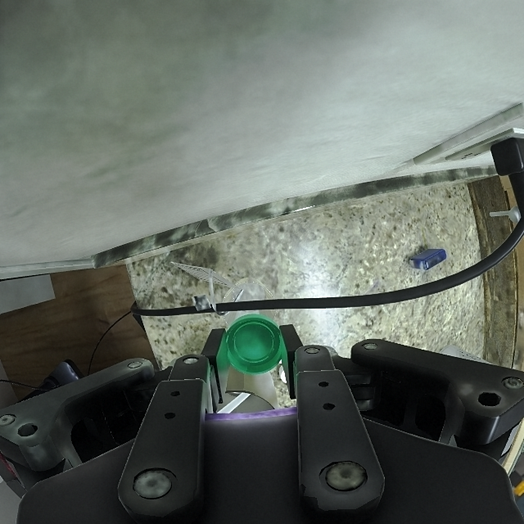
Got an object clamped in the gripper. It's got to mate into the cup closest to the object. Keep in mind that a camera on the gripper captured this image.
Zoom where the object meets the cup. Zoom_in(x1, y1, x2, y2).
zoom_in(170, 250, 350, 430)
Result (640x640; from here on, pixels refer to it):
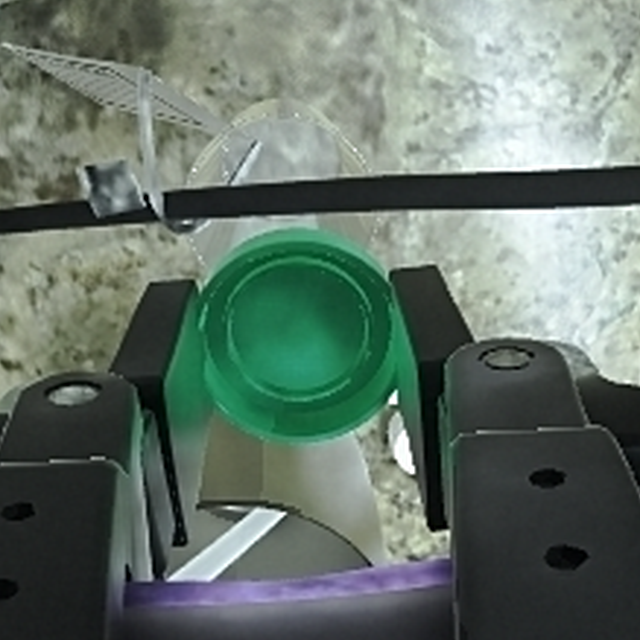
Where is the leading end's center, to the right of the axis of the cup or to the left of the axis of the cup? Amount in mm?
3 mm right
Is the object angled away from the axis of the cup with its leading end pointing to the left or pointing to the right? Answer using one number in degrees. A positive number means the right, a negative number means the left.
1
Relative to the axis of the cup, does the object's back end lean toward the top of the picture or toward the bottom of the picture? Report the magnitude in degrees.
2 degrees up
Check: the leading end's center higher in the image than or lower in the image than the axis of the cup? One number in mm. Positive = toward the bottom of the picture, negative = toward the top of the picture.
-9
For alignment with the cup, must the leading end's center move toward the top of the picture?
No
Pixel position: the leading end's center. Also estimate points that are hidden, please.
(298, 325)
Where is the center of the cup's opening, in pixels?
(280, 211)
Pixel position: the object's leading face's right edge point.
(401, 323)
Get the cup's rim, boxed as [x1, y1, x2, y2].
[187, 119, 374, 299]
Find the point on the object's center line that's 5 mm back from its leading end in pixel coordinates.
(298, 336)
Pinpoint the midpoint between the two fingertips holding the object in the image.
(298, 339)
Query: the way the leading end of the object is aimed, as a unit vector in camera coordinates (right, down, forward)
[-0.03, -0.02, 1.00]
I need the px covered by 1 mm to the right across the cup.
3.8
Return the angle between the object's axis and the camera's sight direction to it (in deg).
19
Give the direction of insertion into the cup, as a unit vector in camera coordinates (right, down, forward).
[-0.05, -0.05, 1.00]
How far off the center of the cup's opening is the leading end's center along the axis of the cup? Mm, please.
Hard to tell from nearly end-on: roughly 95 to 120 mm. A look from the side would settle it.
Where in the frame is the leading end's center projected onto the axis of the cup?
(279, 383)
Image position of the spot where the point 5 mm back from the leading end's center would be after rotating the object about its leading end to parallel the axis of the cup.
(298, 337)
